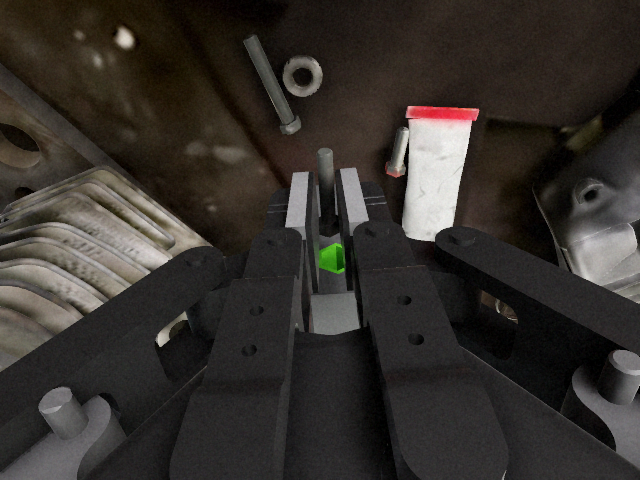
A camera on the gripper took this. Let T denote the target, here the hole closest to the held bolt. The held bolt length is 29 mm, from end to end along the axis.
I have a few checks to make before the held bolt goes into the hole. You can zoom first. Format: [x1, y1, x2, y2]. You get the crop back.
[220, 130, 430, 340]
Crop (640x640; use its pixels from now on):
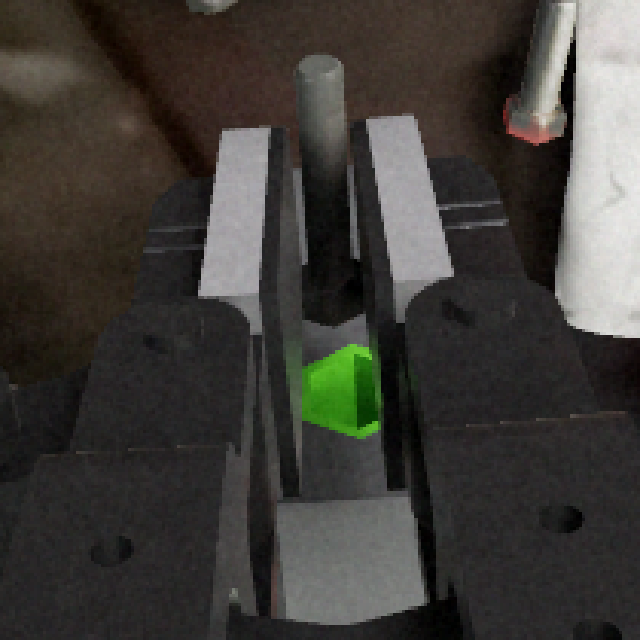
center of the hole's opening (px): (356, 389)
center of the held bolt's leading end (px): (332, 306)
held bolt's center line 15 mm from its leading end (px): (324, 192)
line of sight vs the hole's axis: 44°
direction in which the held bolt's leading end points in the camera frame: [0.07, 0.79, 0.61]
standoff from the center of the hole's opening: 18 mm
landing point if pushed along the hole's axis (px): (338, 413)
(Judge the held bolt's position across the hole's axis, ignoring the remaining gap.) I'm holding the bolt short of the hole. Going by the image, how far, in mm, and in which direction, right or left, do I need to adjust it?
2 mm, right
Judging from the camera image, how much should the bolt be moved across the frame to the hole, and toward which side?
2 mm toward the right
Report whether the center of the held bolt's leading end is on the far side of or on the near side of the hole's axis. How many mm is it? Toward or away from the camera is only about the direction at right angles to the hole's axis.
4 mm to the near side
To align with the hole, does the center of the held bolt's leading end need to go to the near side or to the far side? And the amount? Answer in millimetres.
4 mm to the far side
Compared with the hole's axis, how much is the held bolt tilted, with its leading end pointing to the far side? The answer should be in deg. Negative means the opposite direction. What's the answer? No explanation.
-6
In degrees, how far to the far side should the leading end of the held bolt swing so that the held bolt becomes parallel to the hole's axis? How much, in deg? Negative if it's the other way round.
6
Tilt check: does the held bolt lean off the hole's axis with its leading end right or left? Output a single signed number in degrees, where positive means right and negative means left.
1
